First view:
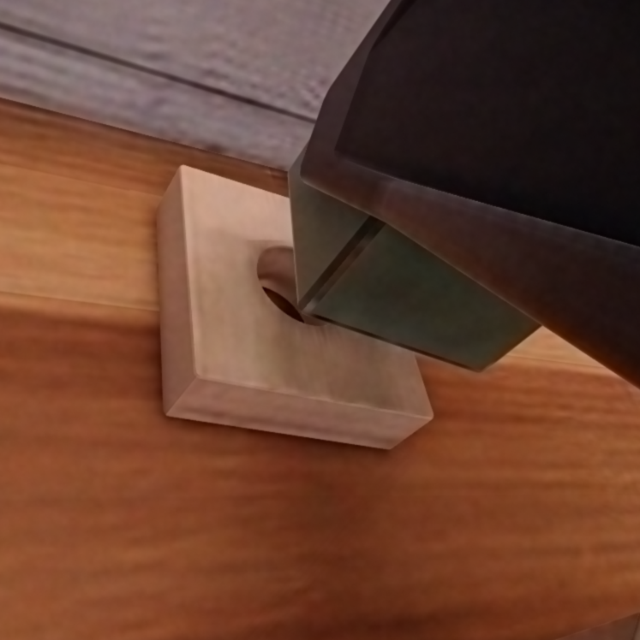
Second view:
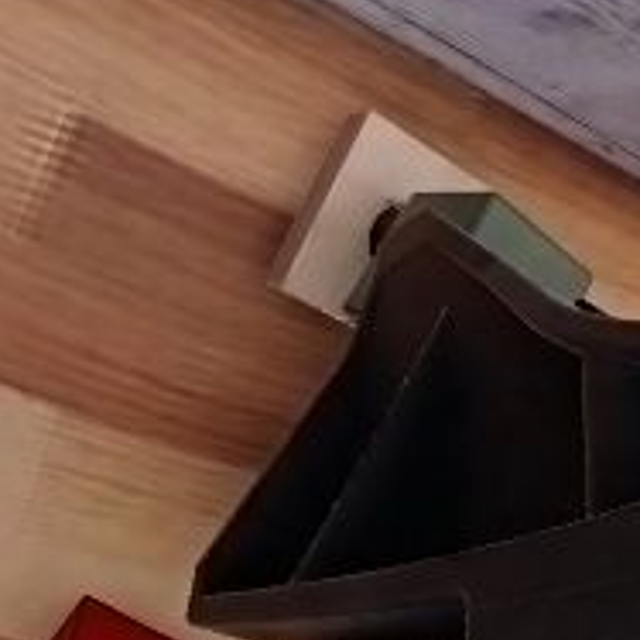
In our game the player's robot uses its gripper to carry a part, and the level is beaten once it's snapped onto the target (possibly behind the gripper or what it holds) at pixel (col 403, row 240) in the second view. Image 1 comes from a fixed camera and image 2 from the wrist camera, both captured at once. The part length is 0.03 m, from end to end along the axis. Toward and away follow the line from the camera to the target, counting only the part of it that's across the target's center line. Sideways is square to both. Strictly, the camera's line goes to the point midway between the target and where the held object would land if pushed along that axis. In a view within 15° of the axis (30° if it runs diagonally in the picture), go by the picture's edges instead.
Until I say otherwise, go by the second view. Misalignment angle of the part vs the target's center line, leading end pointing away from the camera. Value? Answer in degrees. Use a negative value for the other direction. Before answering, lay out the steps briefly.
If it were straight, the part would be seen about 31° from end-on
It's seen about 31° from end-on
Its rear end leans 31 - 31 = 0°
So: 0
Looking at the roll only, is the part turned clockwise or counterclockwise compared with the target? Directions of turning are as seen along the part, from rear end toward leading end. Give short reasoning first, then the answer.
Across its leading end, its midline runs from (391, 346) to (462, 228)
Matched to the target, that would run from (398, 350) to (455, 224)
So it's rolled about 8° clockwise
So: clockwise
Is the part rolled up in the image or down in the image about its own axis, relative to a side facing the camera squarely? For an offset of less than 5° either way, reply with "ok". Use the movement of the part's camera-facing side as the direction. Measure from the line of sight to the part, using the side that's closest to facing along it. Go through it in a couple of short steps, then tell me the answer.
Across its leading end, its midline runs from (391, 346) to (462, 228)
Square to the camera, that would run from (413, 355) to (441, 218)
So it's rolled about 22° up in the image
So: up
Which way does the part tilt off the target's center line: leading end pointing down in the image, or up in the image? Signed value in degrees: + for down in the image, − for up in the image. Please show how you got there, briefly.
Leading end at (427, 286)
10 mm back along its center line: (453, 292)
If it were straight, that would be at (453, 293)
The difference has a component of 0.8 px up in the image
At about 5.06 px/mm, that's 0.8 / 5.06 = 0.2 mm
Its rear end leans asin(0.2 / 10) = 1° that way, so its leading end points down in the image
So: 1
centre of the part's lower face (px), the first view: (376, 269)
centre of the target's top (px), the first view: (302, 283)
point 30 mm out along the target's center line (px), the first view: (415, 152)
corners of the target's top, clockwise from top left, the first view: (179, 162), (372, 221), (439, 418), (196, 375)
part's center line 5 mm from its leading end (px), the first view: (397, 247)
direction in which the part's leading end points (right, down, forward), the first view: [-0.43, 0.63, 0.65]
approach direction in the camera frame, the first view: [-0.44, 0.62, 0.65]
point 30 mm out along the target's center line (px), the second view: (478, 251)
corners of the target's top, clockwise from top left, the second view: (370, 108), (507, 196), (434, 363), (281, 288)
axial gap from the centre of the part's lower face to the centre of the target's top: 15.0 mm
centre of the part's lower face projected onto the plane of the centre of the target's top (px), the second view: (393, 278)
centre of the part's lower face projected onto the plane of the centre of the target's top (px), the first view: (321, 327)
